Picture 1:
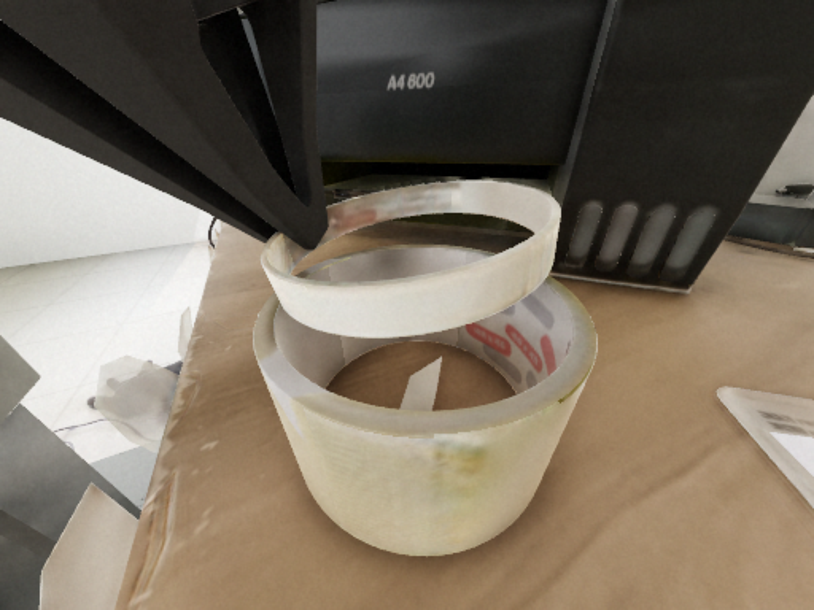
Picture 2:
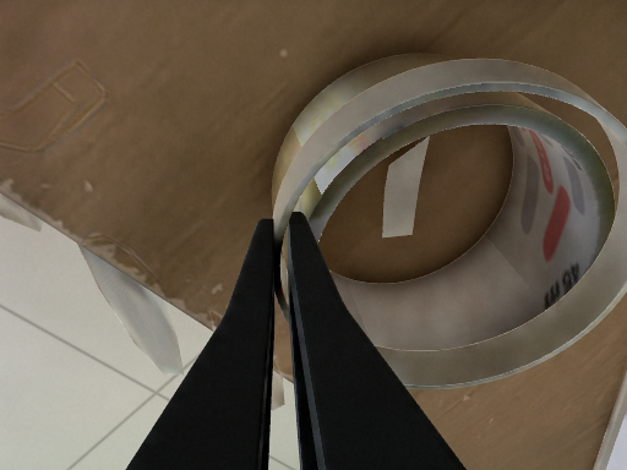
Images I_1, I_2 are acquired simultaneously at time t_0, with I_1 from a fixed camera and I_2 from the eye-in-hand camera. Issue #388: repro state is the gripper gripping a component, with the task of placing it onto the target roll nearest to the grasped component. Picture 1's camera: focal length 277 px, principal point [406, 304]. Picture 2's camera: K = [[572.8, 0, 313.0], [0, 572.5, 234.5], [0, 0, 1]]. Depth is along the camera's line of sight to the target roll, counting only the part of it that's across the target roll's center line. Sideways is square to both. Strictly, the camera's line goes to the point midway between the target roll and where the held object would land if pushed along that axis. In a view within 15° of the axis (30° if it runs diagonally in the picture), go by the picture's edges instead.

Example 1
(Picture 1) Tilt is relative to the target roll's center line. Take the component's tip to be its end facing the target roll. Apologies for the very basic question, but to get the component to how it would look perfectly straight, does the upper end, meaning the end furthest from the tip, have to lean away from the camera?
Yes
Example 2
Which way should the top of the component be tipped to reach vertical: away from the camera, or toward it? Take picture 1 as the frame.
away
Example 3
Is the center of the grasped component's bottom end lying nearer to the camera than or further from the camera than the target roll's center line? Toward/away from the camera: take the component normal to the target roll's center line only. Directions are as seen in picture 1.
further
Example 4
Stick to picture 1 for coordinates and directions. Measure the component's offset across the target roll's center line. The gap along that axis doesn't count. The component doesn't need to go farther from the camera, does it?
No, it doesn't.
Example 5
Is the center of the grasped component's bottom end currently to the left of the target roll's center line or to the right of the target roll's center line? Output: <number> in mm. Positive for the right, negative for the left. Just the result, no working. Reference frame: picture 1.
-3
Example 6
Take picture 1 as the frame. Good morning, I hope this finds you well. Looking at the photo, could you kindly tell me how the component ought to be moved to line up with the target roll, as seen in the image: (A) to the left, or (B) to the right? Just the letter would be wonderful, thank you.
B
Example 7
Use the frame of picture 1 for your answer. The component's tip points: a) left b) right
b
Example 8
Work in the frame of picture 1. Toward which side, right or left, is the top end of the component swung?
left
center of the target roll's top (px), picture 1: [420, 295]
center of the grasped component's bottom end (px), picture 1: [409, 252]
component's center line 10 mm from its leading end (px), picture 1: [405, 222]
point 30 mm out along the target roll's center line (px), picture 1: [422, 184]
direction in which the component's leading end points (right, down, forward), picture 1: [0.15, 0.82, 0.55]
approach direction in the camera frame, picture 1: [0.01, 0.85, 0.52]
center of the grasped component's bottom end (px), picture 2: [448, 233]
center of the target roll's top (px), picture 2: [458, 267]
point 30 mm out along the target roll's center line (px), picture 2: [510, 341]
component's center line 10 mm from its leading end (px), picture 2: [458, 258]
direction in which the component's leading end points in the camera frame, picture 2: [-0.05, -0.58, 0.82]
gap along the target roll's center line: 7 mm
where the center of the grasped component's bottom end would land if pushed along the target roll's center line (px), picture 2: [437, 219]
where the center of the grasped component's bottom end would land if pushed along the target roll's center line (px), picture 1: [410, 271]
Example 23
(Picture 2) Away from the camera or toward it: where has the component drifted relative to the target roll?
Toward it
